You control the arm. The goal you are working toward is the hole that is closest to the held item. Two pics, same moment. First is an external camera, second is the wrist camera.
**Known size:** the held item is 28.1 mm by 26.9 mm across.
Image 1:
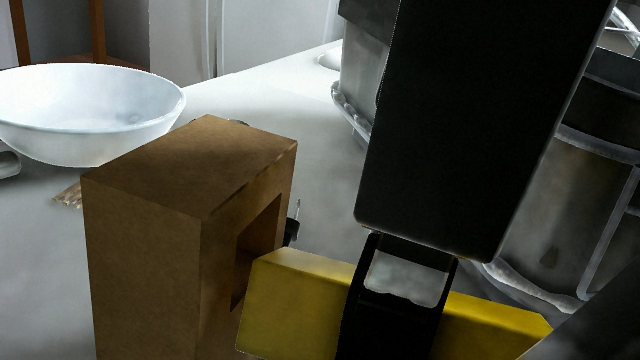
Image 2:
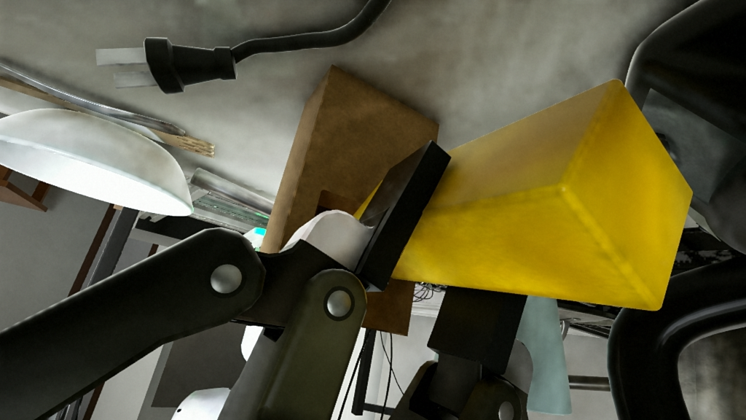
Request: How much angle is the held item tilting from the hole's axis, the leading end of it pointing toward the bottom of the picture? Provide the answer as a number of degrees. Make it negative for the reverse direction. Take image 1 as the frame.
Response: 5
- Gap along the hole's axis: 7.7 mm
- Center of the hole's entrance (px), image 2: (349, 238)
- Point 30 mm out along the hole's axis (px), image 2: (392, 227)
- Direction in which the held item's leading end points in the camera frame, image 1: [-0.95, -0.21, 0.24]
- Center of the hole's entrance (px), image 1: (257, 250)

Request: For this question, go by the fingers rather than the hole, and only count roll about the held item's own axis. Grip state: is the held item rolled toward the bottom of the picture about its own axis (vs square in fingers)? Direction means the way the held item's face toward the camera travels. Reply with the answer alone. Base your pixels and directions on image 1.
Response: No
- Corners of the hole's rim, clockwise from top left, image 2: (321, 188), (390, 214), (376, 286), (300, 267)

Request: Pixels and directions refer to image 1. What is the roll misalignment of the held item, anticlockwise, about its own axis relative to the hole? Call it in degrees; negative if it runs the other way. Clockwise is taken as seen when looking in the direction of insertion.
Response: -25
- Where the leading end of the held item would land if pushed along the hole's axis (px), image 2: (377, 231)
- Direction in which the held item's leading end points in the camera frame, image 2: [-0.44, 0.13, 0.89]

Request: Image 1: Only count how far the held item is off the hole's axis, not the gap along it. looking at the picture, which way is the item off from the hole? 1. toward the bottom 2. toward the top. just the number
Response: 1
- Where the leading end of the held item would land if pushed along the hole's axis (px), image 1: (238, 284)
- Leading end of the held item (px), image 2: (387, 228)
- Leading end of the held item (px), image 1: (260, 293)
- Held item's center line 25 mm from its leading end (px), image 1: (337, 315)
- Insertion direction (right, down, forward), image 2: [-0.49, 0.19, 0.85]
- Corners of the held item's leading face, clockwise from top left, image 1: (252, 258), (283, 245), (267, 321), (232, 350)

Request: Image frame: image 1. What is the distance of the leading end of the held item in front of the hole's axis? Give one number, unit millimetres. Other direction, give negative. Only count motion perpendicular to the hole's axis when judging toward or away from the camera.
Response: 4.1

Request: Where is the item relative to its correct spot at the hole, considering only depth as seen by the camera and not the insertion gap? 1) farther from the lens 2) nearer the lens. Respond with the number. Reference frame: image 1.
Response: 2
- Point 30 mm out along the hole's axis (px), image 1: (342, 281)
